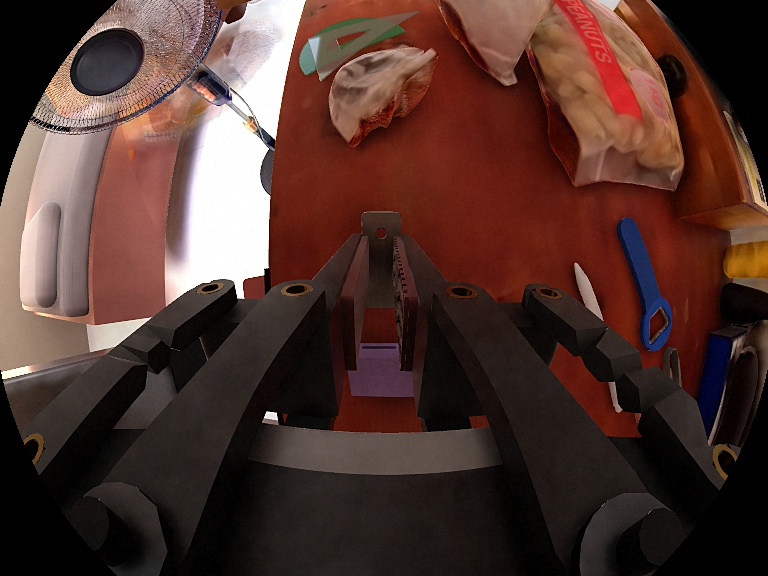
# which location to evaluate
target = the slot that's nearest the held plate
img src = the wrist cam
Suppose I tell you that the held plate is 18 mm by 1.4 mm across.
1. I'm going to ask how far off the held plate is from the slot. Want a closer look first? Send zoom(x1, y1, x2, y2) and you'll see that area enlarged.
zoom(250, 130, 500, 380)
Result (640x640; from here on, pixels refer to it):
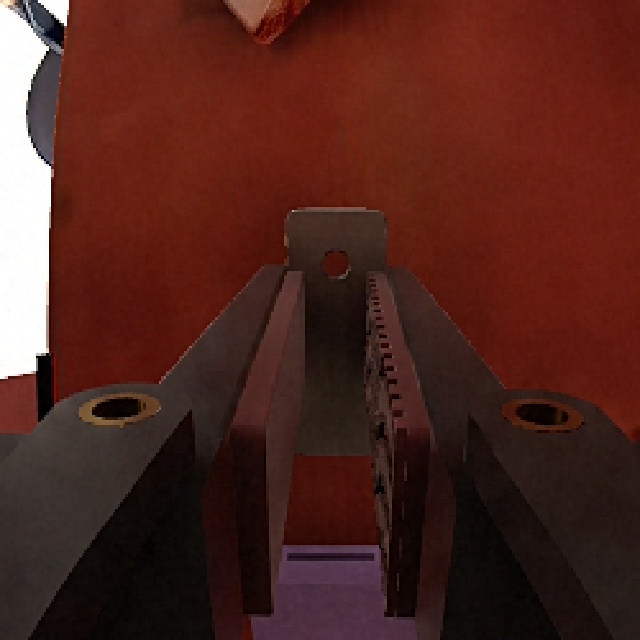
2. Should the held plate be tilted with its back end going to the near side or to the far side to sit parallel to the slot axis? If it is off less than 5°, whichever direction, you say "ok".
ok
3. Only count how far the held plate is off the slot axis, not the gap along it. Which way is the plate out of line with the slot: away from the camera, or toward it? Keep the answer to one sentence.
It is out of line toward the camera.
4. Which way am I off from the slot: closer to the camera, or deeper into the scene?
Closer to the camera.
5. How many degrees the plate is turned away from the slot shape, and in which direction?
6° counterclockwise
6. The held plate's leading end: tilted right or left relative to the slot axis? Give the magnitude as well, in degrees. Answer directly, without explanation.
left, 3°
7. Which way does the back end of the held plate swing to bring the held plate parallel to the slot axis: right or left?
left
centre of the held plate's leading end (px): [334, 454]
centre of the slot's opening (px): [330, 556]
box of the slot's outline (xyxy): [286, 553, 374, 560]
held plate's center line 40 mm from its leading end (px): [335, 253]
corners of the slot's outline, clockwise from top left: [288, 553], [374, 553], [374, 560], [286, 559]
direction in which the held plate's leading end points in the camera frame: [-0.01, 0.93, 0.37]
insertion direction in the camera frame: [0.05, 0.93, 0.35]
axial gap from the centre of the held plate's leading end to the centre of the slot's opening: 25.7 mm
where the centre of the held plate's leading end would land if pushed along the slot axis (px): [341, 562]
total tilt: 4°
